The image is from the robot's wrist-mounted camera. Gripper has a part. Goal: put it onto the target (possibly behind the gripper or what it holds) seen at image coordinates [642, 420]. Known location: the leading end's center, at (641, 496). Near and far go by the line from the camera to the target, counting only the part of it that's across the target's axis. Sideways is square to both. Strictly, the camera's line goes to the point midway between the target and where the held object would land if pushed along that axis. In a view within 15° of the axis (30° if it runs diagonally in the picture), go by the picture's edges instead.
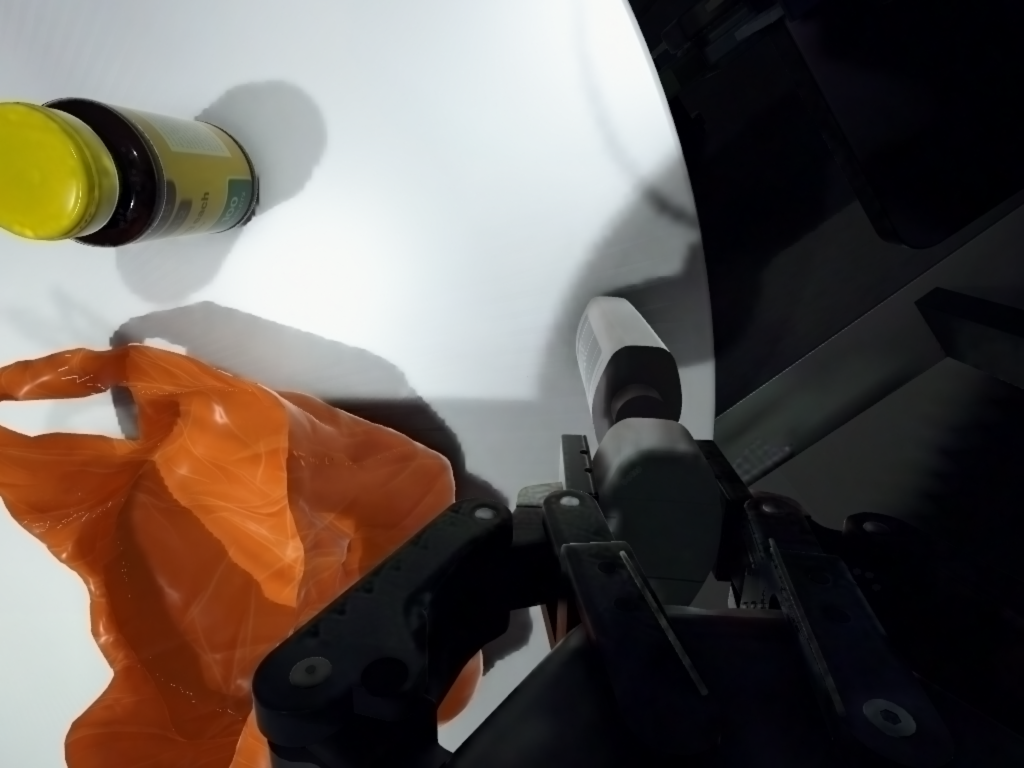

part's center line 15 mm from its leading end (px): (651, 527)
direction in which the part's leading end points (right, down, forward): [0.04, -0.31, 0.95]
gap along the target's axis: 42.2 mm
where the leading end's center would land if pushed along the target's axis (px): (620, 433)

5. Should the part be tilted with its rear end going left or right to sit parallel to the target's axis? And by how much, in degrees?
0°

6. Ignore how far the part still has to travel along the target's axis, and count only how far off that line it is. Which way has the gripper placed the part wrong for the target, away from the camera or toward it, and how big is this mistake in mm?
Away from the camera, 1.7 mm.

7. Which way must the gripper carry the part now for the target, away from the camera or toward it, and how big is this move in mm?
Toward the camera, 1.7 mm.
